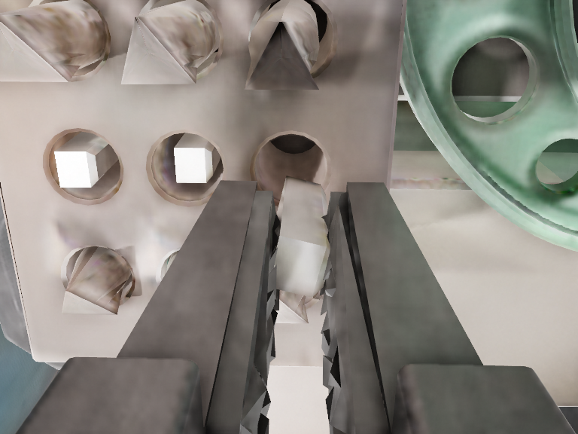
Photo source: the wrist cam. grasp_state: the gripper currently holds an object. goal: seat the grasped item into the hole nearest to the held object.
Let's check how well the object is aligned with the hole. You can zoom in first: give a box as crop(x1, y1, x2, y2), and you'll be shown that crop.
crop(140, 40, 410, 310)
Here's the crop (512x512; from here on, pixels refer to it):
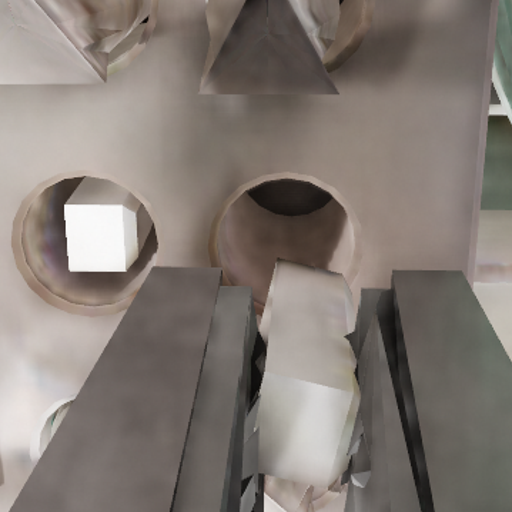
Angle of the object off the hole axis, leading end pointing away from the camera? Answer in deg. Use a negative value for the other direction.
+4.0
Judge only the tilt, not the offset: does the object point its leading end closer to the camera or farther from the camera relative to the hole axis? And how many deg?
Farther, 4.0°
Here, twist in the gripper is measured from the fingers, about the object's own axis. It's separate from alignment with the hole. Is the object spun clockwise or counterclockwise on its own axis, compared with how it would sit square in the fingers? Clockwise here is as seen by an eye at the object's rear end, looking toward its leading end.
Clockwise
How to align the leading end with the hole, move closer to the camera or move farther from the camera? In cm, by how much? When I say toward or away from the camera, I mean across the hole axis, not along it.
Closer, 0.04 cm
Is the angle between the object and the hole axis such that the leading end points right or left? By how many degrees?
Right, 0.2°
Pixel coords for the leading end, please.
(306, 304)
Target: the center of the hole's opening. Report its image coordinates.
(285, 247)
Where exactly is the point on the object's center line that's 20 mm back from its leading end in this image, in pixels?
(304, 407)
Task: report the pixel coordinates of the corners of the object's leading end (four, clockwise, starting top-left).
(277, 257), (355, 276), (334, 350), (258, 331)
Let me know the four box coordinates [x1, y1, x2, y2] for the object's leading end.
[258, 257, 355, 350]
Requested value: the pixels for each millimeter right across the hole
11.7
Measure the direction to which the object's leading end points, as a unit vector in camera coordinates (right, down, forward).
[0.03, -0.33, 0.94]
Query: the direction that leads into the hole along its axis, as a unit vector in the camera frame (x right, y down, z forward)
[0.02, -0.39, 0.92]
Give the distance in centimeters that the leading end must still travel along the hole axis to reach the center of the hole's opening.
1.20 cm
